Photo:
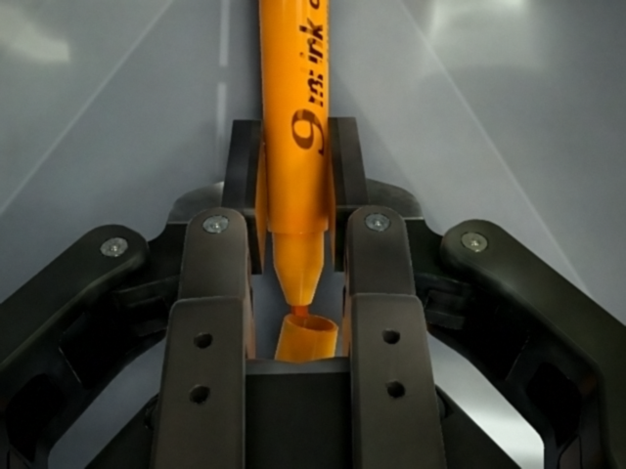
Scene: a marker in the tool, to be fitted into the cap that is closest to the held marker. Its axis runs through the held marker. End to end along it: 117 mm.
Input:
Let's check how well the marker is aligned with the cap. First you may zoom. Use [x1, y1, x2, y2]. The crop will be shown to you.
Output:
[210, 220, 360, 370]
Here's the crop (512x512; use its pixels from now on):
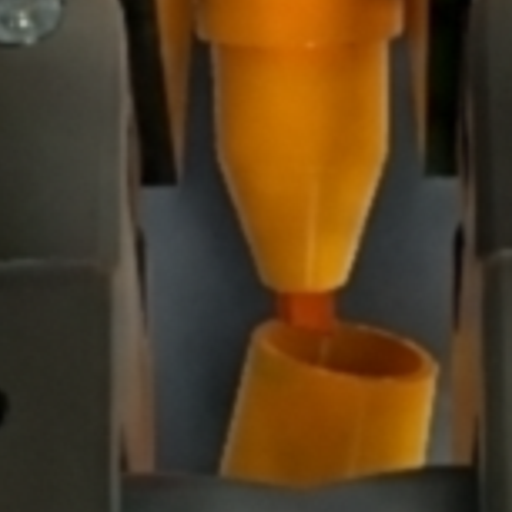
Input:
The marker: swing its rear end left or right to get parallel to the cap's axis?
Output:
right
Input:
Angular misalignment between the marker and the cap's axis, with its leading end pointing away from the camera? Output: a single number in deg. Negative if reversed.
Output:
1
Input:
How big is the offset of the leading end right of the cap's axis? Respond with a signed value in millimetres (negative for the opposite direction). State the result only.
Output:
-3.0
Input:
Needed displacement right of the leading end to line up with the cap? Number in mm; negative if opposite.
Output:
3.0
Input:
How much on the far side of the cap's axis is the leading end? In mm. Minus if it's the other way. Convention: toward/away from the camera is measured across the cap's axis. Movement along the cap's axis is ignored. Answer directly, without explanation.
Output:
-2.4
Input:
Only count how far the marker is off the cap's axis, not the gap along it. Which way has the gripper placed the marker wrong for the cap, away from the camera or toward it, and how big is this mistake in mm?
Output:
Toward the camera, 2.4 mm.
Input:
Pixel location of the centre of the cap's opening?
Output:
(345, 348)
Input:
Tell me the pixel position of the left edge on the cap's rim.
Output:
(266, 333)
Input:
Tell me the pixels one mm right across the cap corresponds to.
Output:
11.7
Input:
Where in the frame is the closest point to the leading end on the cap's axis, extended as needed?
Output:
(347, 336)
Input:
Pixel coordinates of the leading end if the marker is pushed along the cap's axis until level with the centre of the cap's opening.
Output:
(308, 350)
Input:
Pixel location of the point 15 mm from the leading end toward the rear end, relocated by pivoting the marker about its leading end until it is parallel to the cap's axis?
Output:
(343, 166)
